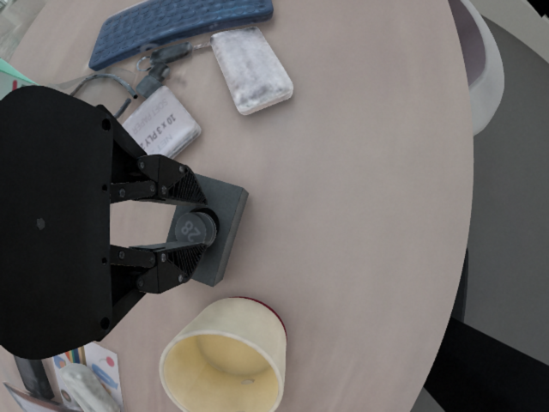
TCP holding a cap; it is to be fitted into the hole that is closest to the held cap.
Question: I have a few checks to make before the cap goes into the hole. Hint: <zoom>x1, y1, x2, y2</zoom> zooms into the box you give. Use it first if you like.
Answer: <zoom>160, 200, 260, 300</zoom>
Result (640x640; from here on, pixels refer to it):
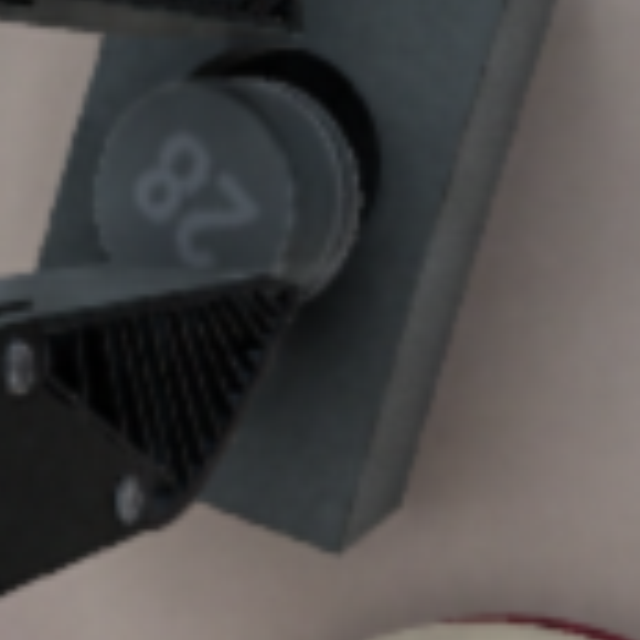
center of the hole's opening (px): (264, 163)
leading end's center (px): (256, 195)
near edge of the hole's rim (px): (380, 164)
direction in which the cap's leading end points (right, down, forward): [0.20, 0.06, 0.98]
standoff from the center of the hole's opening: 3.9 mm
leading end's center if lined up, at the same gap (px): (254, 162)
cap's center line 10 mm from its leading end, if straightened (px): (229, 196)
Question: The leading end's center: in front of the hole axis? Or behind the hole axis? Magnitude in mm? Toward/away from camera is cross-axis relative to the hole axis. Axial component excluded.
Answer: in front, 0.3 mm
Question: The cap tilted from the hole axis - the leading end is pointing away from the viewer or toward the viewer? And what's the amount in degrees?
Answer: toward, 9.0 degrees
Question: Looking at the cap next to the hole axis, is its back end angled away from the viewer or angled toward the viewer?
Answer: away
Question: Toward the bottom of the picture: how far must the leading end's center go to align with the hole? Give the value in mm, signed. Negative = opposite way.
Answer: -4.3
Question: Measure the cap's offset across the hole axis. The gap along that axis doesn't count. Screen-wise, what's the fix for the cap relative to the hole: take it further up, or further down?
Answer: Take it further up on the screen.
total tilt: 9.1 degrees
